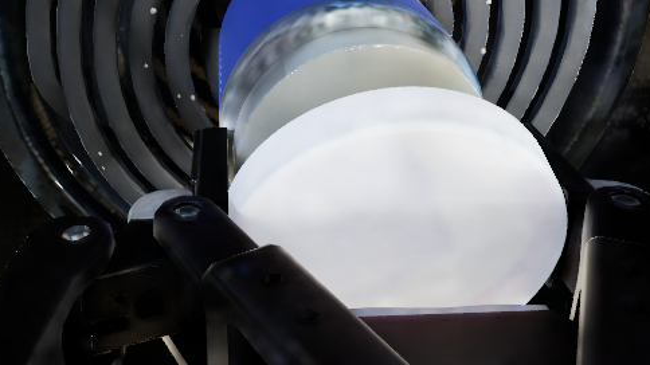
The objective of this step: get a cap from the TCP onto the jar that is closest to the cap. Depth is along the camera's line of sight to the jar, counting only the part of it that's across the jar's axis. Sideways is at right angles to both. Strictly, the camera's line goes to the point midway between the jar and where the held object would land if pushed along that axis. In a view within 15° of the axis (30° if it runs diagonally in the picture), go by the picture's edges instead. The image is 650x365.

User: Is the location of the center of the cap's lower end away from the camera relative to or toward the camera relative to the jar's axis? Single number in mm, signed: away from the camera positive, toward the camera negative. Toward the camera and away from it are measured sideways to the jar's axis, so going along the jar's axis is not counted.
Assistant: +2.7
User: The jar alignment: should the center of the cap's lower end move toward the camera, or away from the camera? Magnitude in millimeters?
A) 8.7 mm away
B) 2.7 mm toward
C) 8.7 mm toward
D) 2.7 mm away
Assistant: B
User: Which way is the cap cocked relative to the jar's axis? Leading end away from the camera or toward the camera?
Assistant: Toward
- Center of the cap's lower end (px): [382, 220]
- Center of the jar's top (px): [364, 168]
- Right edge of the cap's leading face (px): [547, 168]
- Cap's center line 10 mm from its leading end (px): [393, 256]
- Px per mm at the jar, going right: 4.5
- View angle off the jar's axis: 32 degrees
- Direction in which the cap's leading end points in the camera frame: [-0.04, -0.59, 0.81]
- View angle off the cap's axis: 46 degrees
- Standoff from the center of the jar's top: 16.9 mm
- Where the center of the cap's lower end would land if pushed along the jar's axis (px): [366, 178]
